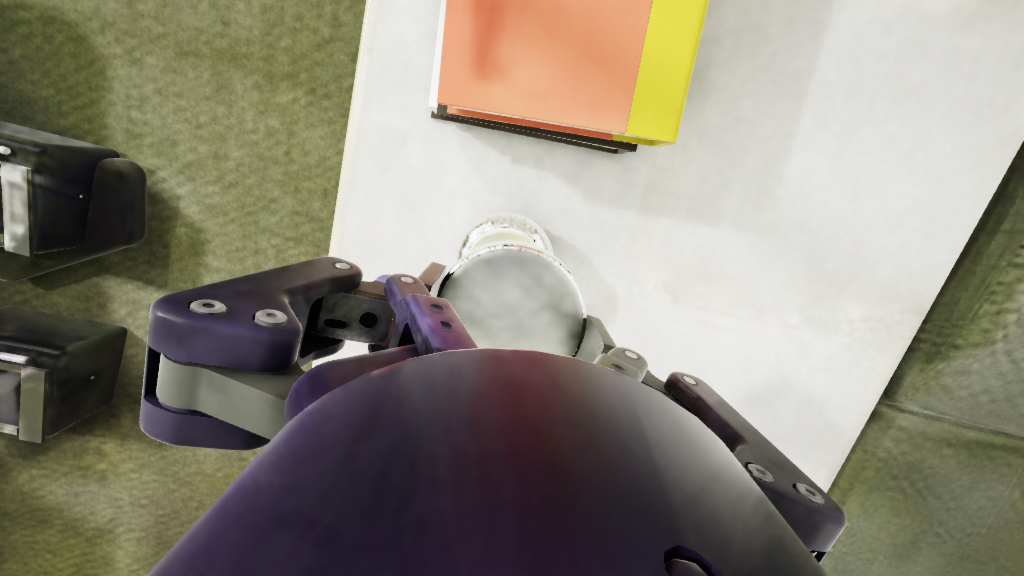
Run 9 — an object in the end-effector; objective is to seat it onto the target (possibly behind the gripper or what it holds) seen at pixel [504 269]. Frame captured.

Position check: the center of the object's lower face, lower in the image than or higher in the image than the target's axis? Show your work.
Leading end at [509, 312], target at [504, 269]
Gap along the axis ≈ 137.3 mm
Pushed straight on, it lands at [509, 253]
Its miss has a component of 16.1 px toward the top of the picture
Scale that way ≈ 1.29 px/mm
Offset = 16.1 / 1.29 = 12.5 mm
Final answer: Higher
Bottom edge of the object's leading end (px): [509, 378]
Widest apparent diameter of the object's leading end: 145 px
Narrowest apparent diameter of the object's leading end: 138 px
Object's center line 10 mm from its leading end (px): [509, 320]
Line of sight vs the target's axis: 13°
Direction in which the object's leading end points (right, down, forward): [0.00, -0.25, 0.97]
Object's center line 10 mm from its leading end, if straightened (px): [509, 320]
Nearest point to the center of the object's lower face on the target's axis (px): [501, 339]
